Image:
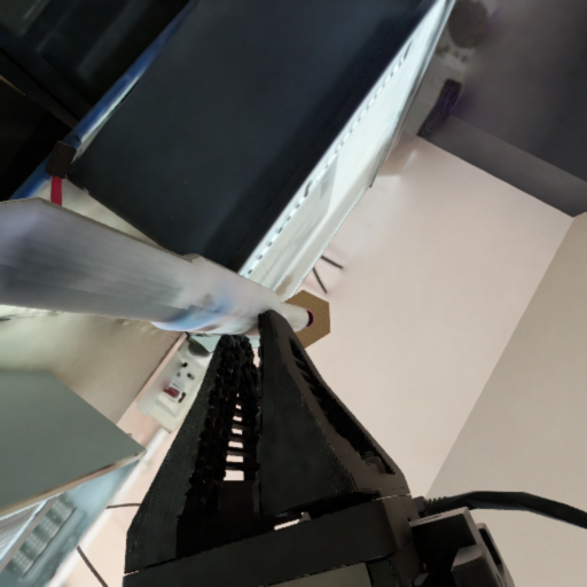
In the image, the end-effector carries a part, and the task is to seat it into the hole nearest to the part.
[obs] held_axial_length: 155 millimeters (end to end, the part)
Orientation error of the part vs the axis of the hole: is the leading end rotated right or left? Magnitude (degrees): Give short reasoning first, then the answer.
Leading end at (296, 318)
50 mm back along its center line: (258, 309)
If it were straight, that would be at (283, 318)
The difference has a component of 25.7 px left
At about 2.11 px/mm, that's 25.7 / 2.11 = 12.2 mm
Its back end leans asin(12.2 / 50) = 14° that way, so its leading end points right
Answer: Right, 14°

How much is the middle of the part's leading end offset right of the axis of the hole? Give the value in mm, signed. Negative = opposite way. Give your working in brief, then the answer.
Leading end at (296, 318), hole at (304, 318)
Gap along the axis ≈ 139.3 mm
Pushed straight in, it lands at (310, 319)
Its miss has a component of 6.7 px right
Scale that way ≈ 0.94 px/mm
Offset = 6.7 / 0.94 = 7.1 mm
Answer: 7.1

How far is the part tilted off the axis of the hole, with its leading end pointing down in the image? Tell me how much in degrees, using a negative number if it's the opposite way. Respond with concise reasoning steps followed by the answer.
Leading end at (296, 318)
50 mm back along its center line: (258, 309)
If it were straight, that would be at (283, 318)
The difference has a component of 9.0 px up in the image
At about 2.15 px/mm, that's 9.0 / 2.15 = 4.2 mm
Its back end leans asin(4.2 / 50) = 5° that way, so its leading end points down in the image
Answer: 5
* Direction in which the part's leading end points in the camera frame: [0.36, 0.17, 0.92]
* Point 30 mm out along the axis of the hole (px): (301, 318)
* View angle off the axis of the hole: 5°
